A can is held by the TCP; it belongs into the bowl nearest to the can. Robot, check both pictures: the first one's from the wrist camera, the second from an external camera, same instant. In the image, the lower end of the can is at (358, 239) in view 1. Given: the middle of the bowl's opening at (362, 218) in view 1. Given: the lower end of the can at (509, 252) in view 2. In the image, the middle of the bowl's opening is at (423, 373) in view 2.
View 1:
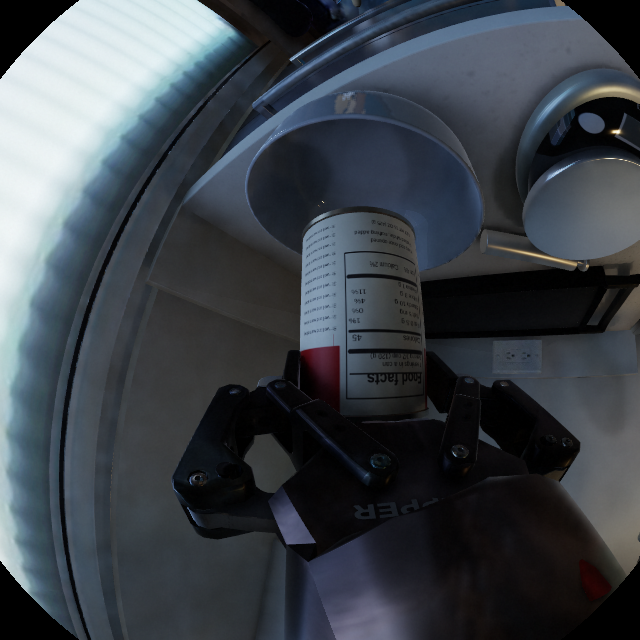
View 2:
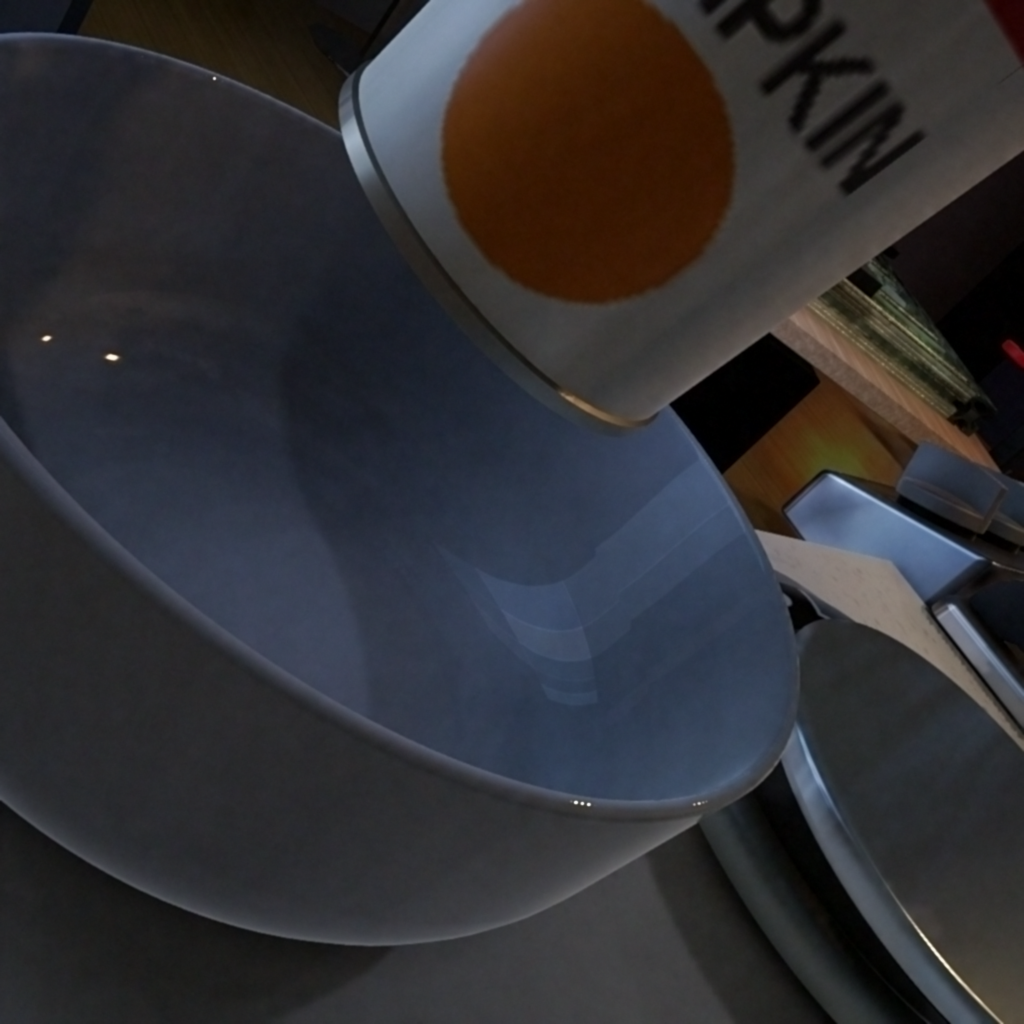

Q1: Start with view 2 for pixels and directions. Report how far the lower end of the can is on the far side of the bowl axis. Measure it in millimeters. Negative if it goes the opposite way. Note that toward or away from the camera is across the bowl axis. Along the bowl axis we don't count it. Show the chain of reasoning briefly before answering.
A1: View 2: leading end at (509, 252), bowl at (423, 373)
View 1: leading end at (358, 239), bowl at (362, 218)
Let g be the gap along the axis, d the offset away from view 2's camera, and s the offset to the right in view 2
s ≈ -1.3 mm
In view 2 it looks 25.4 mm out along the axis: 0.91 g + 0.41 d = 25.4
In view 1 it looks 14.6 mm out along the axis: 0.78 g - 0.62 d + 0.09 s = 14.6
Solving: g = 24.6 mm, d = 7.3 mm
Answer: 7.3
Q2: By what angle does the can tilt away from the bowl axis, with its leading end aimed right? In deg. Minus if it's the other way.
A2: -10
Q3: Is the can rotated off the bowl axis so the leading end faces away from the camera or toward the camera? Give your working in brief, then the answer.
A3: If it were straight, the can would be seen about 73° from end-on
It's seen about 71° from end-on
Its back end leans 73 - 71 = 2° toward the camera, so its leading end points away from the camera
Answer: away
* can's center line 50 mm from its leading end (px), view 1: (361, 311)
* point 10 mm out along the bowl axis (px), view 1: (360, 229)
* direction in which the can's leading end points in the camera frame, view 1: [0.01, -0.97, 0.23]
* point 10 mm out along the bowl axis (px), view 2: (456, 331)
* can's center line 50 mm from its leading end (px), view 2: (749, 45)
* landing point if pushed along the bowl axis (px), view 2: (427, 355)
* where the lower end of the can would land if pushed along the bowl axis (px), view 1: (362, 212)
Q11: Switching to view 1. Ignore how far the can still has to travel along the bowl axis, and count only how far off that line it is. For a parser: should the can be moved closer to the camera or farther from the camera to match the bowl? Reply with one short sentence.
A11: It should be moved farther from the camera.
